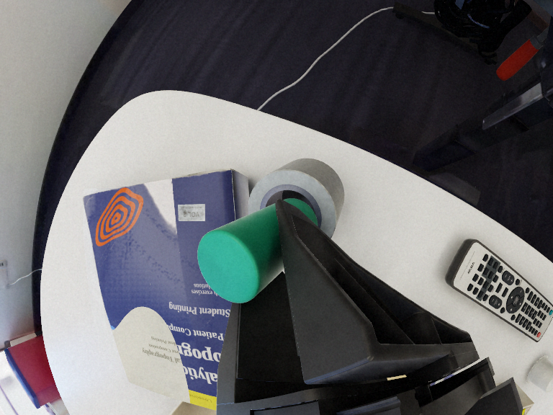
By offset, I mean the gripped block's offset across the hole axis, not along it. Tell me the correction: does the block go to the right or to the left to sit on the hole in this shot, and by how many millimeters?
To the left, 3.6 millimeters
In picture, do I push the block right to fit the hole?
No
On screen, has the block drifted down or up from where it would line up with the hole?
Down
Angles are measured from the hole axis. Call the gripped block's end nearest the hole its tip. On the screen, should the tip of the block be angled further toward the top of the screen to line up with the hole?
Yes
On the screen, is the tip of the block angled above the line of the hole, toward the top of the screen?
No
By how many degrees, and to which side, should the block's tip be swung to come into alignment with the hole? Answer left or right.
7 degrees, left
